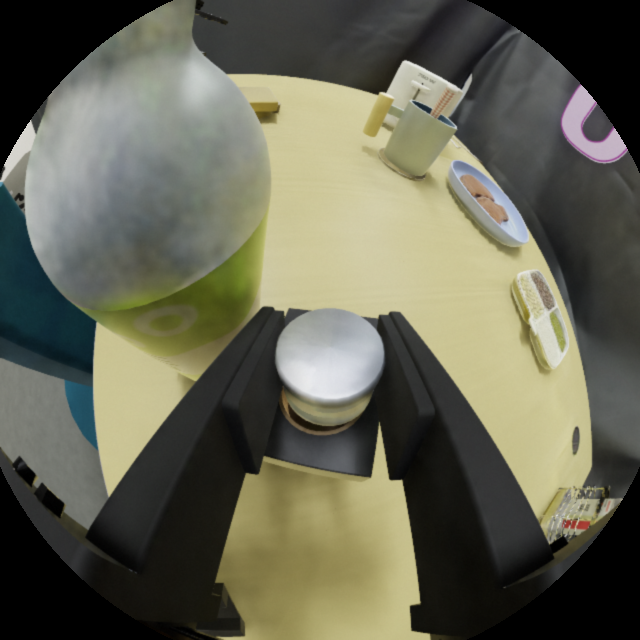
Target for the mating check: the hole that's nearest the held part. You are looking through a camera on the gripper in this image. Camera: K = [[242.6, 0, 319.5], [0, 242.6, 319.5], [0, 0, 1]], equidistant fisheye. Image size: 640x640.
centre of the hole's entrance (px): [322, 391]
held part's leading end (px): [328, 384]
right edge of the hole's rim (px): [363, 386]
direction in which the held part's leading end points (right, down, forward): [0.01, 0.64, 0.77]
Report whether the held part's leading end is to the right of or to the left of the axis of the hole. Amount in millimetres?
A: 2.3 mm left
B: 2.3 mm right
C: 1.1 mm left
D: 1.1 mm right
B
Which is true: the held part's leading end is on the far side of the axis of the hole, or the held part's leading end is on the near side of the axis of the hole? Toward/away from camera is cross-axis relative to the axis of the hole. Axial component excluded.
near side
